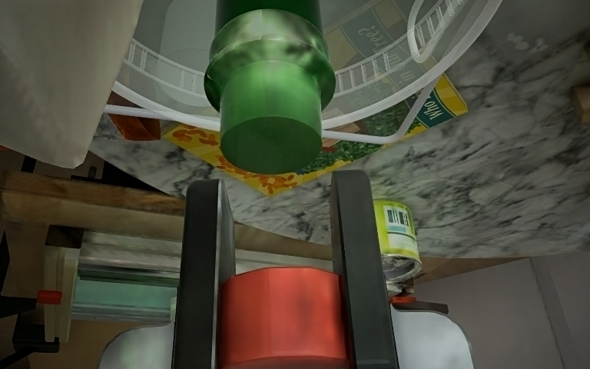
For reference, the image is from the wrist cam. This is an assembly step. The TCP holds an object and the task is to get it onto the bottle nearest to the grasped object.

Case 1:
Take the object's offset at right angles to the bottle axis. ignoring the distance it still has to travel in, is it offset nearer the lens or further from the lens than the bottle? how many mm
further from the lens, 7 mm
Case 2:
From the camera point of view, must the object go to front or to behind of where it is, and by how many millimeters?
To front, 7 mm
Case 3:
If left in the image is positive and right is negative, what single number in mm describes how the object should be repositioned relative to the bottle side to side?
+1 mm
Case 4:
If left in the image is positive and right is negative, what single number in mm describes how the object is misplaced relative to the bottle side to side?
-1 mm
